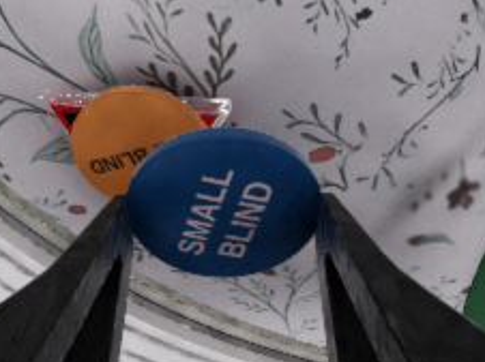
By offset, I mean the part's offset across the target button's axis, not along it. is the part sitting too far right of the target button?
yes
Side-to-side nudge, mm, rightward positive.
-26.9 mm
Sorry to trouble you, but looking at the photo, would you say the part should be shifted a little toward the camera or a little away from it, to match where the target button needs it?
away
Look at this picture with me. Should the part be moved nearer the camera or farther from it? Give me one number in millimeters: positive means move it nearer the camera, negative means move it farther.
-12.2 mm
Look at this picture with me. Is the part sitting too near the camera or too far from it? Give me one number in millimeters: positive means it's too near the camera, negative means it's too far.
+12.2 mm
